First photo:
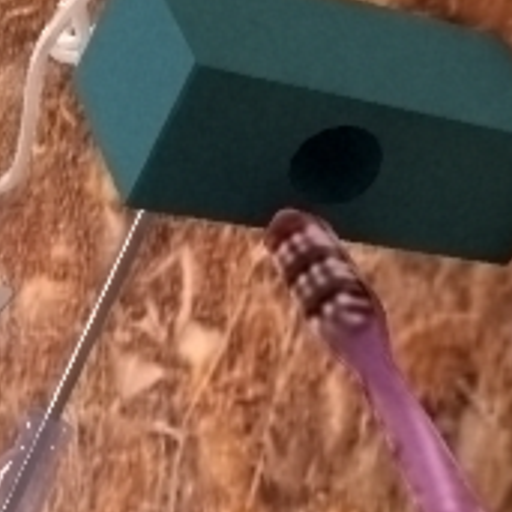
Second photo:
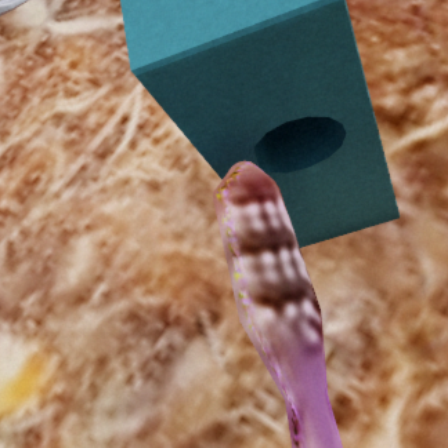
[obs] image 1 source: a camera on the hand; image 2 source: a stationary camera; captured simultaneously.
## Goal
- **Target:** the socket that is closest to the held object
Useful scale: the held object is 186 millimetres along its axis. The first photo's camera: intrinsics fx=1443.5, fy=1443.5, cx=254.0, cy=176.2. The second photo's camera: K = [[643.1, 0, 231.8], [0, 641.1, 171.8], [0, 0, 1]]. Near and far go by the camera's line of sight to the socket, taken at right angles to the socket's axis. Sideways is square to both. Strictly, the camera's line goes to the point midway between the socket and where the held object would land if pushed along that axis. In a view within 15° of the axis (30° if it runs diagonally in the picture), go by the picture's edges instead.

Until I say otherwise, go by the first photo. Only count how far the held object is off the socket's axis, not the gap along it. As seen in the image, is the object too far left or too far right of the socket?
Too far left
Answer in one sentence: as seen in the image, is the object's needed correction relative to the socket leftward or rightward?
Its needed correction is rightward.
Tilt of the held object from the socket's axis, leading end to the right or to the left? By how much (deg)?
left, 1°
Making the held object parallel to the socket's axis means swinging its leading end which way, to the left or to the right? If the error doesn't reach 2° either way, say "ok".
ok
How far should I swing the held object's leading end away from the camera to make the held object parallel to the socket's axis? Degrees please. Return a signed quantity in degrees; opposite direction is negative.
0
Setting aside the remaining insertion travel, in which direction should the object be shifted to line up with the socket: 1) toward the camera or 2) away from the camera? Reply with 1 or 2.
1
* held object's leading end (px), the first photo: [289, 221]
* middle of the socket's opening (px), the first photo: [335, 167]
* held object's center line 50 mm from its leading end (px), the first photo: [403, 426]
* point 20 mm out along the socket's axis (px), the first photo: [378, 239]
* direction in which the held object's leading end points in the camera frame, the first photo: [-0.33, -0.61, 0.72]
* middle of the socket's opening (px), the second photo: [297, 146]
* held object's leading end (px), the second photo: [241, 171]
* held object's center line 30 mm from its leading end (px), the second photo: [281, 338]
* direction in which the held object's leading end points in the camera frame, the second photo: [-0.20, -0.86, 0.46]
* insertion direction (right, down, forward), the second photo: [-0.19, -0.86, 0.47]
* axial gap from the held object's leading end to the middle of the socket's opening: 0.0048 m
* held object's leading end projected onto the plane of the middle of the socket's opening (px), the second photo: [235, 148]
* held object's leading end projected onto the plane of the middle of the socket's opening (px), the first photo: [280, 204]
